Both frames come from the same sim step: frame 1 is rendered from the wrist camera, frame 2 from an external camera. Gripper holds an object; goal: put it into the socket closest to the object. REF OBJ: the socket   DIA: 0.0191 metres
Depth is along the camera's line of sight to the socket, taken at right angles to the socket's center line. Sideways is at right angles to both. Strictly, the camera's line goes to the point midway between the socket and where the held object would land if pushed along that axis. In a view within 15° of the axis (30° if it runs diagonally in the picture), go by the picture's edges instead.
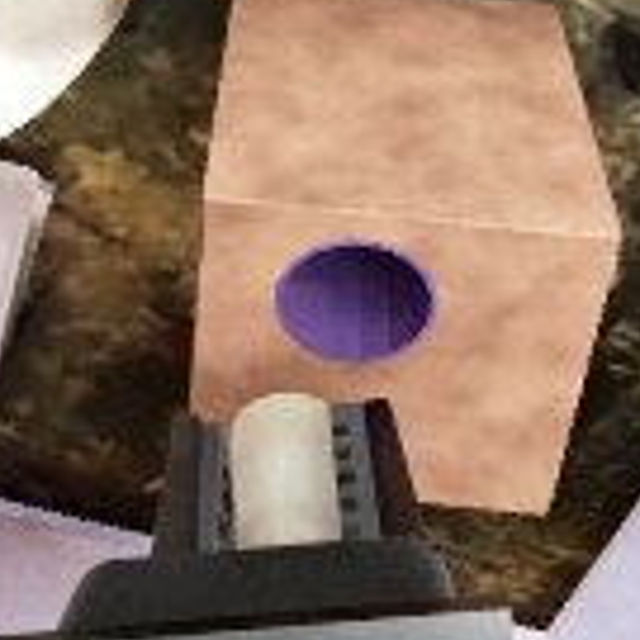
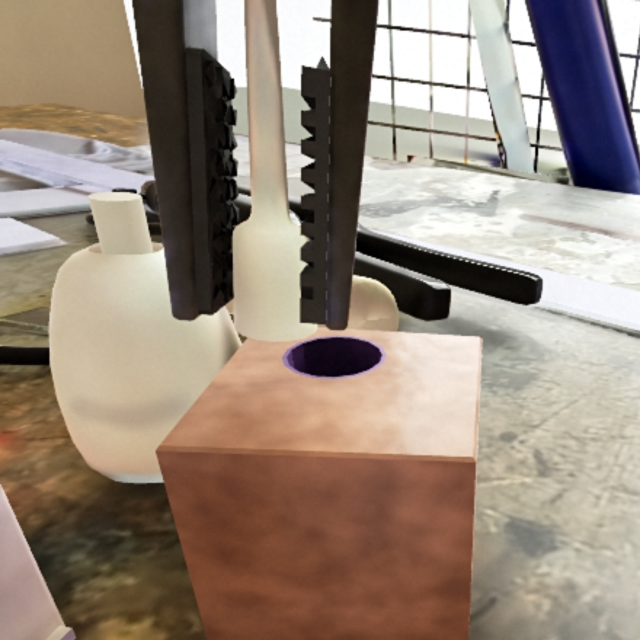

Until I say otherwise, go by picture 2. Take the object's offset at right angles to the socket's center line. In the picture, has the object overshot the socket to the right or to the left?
It has overshot to the left.

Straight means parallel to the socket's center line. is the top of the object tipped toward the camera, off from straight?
no

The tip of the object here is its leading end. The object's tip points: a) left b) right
a

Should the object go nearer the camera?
No
